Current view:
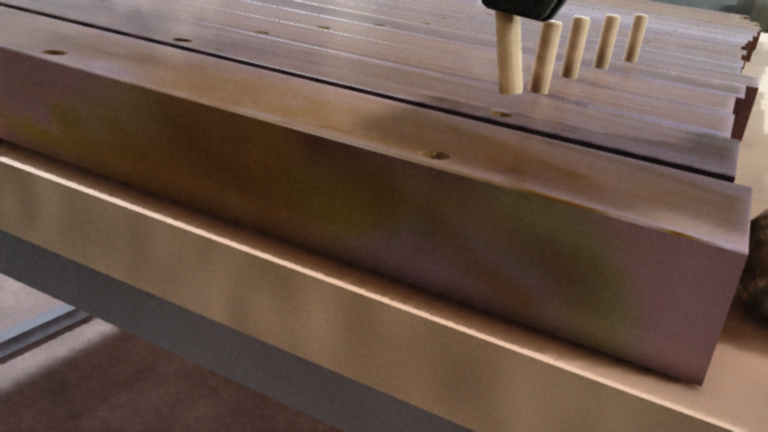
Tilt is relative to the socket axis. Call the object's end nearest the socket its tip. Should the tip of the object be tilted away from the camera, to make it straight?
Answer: Yes

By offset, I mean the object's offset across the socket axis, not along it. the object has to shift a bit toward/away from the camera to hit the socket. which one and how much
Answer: toward, 4.5 mm

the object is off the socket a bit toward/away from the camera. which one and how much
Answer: away, 4.5 mm

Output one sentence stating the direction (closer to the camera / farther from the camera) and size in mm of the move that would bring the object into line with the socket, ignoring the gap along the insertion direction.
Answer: Move it 4.5 mm closer to the camera.

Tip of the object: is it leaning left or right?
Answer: Right.

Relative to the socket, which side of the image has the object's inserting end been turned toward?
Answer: Right

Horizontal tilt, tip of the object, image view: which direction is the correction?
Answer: Left

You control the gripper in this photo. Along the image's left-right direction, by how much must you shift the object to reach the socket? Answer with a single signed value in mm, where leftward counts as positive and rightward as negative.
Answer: +1.5 mm

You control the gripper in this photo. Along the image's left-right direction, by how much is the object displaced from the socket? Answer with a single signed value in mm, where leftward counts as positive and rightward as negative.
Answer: -1.5 mm

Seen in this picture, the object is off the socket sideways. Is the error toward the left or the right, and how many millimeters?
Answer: Toward the right, 1.5 mm
